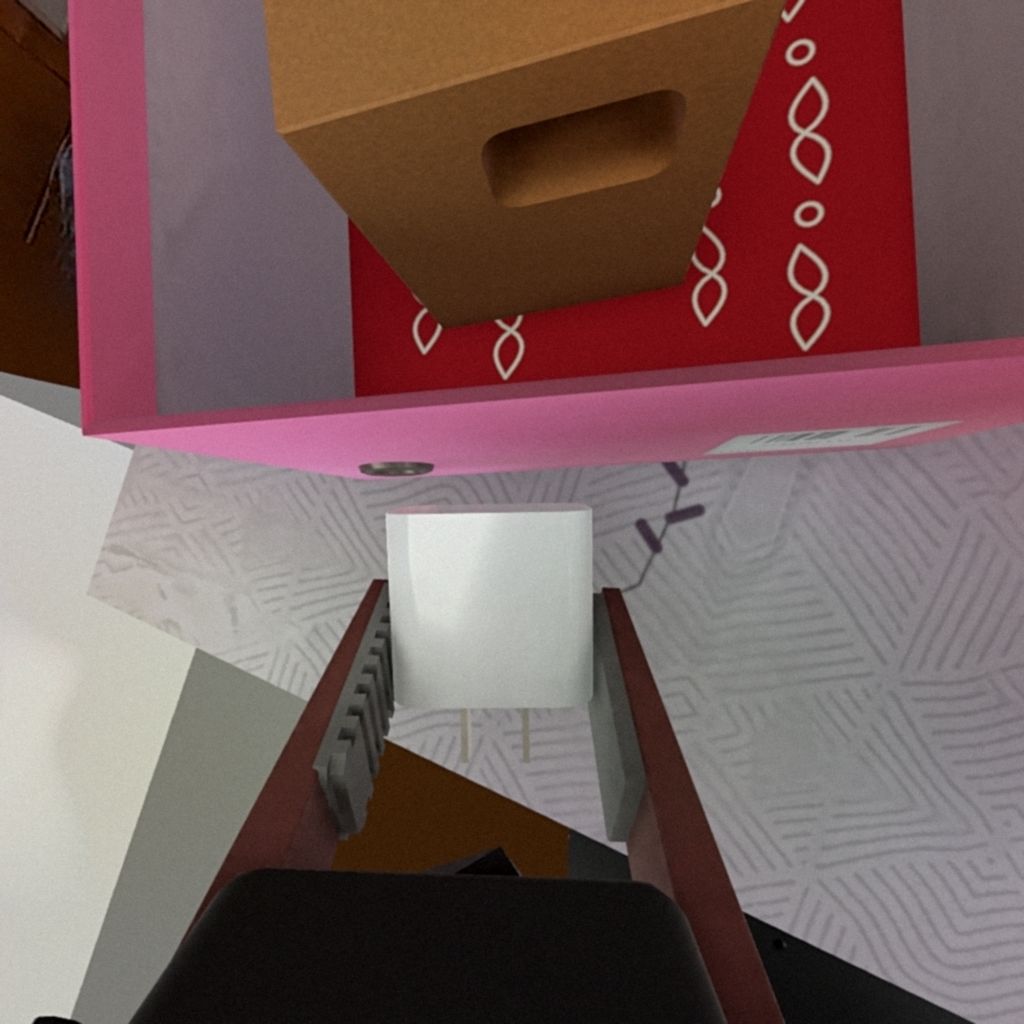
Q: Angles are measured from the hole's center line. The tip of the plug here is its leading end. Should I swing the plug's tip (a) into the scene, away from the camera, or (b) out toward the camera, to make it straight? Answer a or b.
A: a
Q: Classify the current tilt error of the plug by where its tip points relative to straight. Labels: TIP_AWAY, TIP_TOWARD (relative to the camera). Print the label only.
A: TIP_TOWARD
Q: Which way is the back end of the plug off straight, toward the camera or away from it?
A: Away from the camera, by 6°.
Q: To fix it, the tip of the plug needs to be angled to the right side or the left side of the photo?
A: It needs to be angled to the left side.
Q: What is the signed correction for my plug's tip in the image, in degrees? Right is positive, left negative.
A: -5°
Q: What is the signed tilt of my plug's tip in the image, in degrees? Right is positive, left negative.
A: 5°
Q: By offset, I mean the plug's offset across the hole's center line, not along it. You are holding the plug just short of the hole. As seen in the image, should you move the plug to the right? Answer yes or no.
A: Yes
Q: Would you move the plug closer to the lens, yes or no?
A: No
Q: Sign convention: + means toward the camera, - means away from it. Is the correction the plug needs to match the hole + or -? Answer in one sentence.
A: The correction is -.
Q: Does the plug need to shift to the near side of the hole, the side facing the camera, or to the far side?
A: far
